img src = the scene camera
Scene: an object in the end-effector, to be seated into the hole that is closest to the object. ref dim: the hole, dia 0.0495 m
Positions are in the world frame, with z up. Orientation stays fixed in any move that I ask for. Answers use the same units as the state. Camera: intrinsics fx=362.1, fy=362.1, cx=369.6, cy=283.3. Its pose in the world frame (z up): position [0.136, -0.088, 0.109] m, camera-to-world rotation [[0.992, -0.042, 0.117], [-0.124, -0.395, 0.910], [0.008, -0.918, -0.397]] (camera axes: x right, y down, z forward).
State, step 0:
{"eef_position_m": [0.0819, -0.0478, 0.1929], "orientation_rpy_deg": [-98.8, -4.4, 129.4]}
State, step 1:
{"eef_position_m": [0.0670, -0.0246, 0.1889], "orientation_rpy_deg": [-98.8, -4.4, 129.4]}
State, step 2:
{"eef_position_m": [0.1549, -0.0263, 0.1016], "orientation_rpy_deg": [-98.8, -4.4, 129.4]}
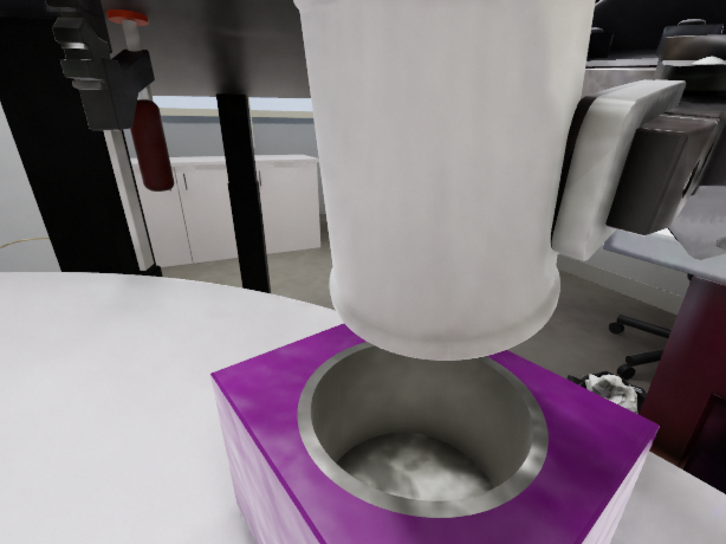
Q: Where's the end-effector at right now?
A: [0.1549, -0.0263, 0.1016]
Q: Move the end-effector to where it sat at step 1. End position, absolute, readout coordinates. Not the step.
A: [0.0670, -0.0246, 0.1889]
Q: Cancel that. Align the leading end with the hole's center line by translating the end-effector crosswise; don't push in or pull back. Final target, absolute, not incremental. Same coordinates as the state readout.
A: [0.1516, -0.0290, 0.1016]
